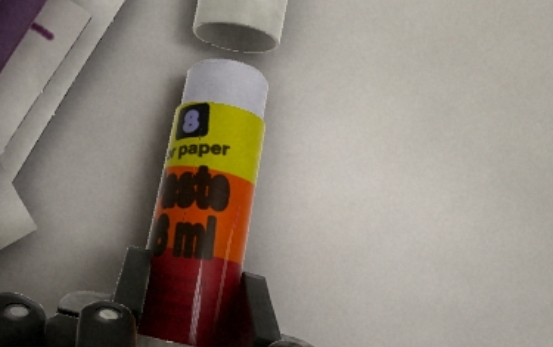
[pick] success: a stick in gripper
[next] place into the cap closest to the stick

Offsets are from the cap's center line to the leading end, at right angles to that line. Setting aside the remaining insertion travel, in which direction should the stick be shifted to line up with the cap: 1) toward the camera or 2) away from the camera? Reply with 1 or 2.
1
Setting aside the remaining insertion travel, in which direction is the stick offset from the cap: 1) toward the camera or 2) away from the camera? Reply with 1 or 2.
2
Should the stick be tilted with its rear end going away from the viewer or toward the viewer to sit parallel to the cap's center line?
Away
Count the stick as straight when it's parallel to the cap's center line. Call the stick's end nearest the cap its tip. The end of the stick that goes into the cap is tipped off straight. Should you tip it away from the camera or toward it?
toward
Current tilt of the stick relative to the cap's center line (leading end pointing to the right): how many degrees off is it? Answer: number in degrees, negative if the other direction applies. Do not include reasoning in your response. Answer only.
0
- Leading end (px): (228, 74)
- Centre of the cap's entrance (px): (235, 38)
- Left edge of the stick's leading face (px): (192, 67)
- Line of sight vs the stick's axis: 67°
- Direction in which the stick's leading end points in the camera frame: [0.19, -0.93, 0.31]
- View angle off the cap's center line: 72°
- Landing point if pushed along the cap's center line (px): (235, 40)
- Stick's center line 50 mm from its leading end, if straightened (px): (199, 225)
